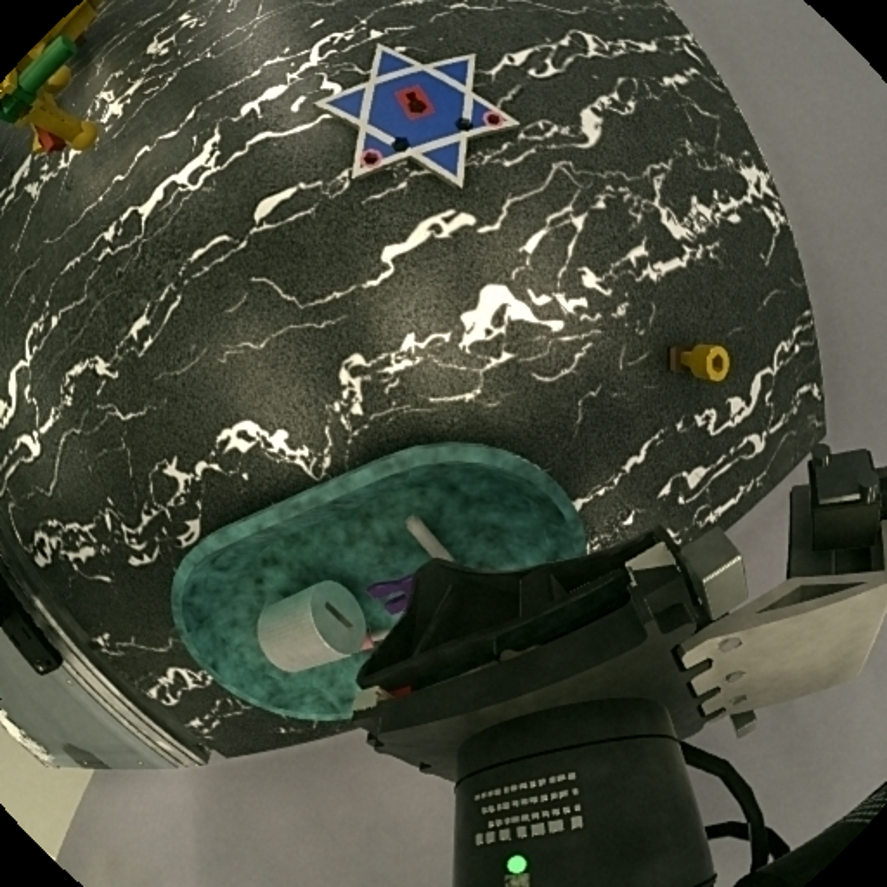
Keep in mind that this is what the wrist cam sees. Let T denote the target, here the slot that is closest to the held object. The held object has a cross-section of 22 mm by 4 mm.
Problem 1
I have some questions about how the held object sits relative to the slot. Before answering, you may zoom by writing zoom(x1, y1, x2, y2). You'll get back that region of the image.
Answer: zoom(260, 500, 440, 680)
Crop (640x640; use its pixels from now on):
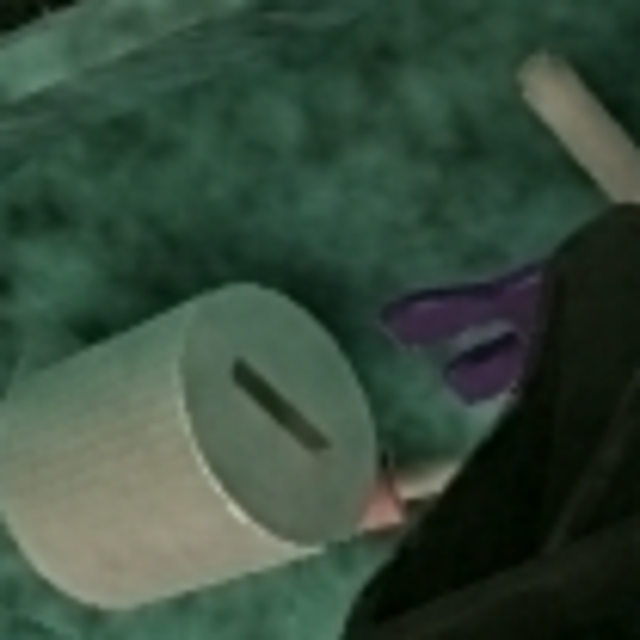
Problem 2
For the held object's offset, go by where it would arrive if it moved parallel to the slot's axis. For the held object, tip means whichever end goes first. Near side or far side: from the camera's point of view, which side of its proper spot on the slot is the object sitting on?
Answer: Far side
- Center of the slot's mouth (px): (284, 413)
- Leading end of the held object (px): (423, 359)
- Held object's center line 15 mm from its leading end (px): (507, 324)
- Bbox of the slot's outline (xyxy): [228, 353, 338, 471]
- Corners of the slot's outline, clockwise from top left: (237, 353), (338, 448), (331, 471), (228, 376)
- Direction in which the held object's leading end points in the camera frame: [-0.85, 0.49, 0.21]
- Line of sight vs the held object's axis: 59°
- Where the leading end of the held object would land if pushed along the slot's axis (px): (311, 405)
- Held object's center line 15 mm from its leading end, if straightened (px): (505, 324)
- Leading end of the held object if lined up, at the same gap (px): (398, 367)
